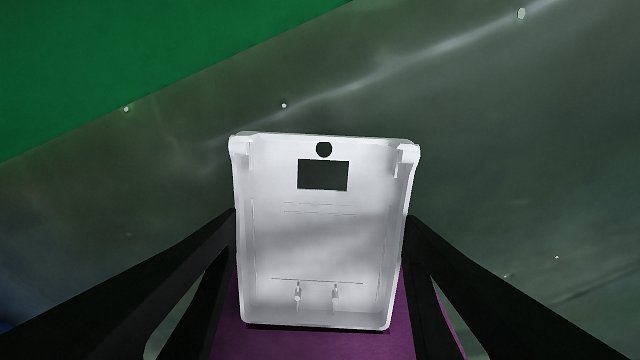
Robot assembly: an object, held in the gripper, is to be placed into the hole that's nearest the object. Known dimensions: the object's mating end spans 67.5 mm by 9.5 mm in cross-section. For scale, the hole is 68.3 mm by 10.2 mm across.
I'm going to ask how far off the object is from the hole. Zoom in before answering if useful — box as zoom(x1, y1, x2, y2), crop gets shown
zoom(150, 10, 500, 360)
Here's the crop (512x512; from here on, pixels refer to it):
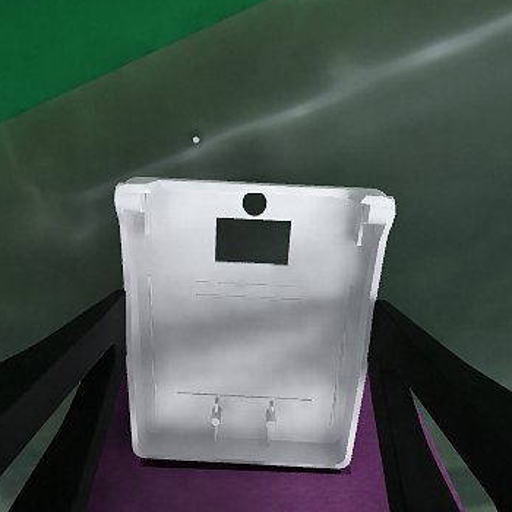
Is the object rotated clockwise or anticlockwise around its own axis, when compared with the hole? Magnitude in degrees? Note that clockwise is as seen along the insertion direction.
1° clockwise
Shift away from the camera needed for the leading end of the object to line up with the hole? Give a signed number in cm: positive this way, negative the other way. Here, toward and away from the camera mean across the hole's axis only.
-0.1
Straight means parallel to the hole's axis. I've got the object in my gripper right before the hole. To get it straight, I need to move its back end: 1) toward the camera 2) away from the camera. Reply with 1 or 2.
1
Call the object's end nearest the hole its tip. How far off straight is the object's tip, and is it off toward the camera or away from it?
4°, toward the camera
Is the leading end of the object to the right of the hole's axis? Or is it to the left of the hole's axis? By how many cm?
0.0 cm
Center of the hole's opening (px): (242, 456)
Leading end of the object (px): (241, 452)
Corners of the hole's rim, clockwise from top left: (139, 438), (345, 446), (351, 474), (131, 466)
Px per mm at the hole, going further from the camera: 2.7
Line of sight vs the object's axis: 43°
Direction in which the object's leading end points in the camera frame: [-0.04, 0.93, 0.37]
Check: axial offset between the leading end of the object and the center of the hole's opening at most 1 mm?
Yes
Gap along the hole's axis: 0.1 cm
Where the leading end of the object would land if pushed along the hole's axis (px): (241, 453)
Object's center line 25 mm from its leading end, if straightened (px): (244, 393)
